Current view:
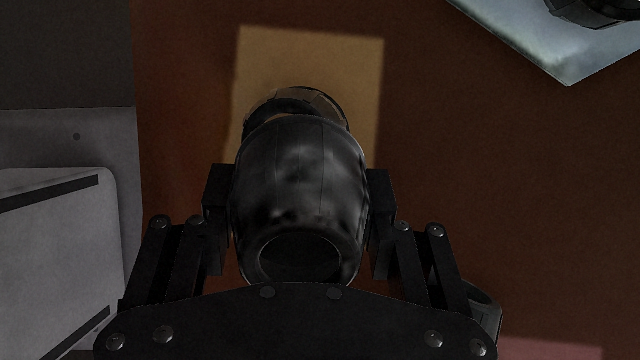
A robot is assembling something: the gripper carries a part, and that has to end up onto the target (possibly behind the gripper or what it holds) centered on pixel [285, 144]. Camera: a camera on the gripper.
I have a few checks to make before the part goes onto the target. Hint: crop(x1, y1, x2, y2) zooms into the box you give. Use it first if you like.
crop(180, 60, 420, 300)
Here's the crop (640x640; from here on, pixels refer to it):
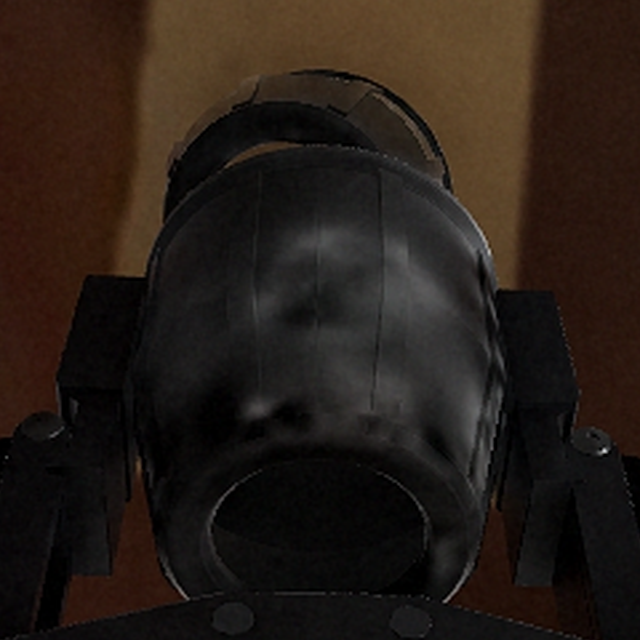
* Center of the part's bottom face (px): x=321, y=299
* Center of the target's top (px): x=280, y=224
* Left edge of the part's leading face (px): x=145, y=307
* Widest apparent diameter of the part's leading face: 352 px
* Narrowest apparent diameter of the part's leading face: 288 px
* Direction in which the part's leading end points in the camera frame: [-0.02, -0.58, 0.81]
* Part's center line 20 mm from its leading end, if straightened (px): x=300, y=320
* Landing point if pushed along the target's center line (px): x=332, y=288

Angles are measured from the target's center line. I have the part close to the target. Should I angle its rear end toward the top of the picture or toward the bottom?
Top

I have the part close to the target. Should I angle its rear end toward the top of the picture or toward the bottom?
Top

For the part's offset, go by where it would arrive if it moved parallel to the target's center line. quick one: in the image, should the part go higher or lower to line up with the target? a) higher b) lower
a

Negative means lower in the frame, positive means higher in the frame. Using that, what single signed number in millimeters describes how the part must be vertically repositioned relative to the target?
+9.1 mm

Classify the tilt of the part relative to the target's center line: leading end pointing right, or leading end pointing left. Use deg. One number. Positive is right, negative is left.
-6

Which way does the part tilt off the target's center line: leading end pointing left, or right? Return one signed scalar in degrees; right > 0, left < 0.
-6
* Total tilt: 28°
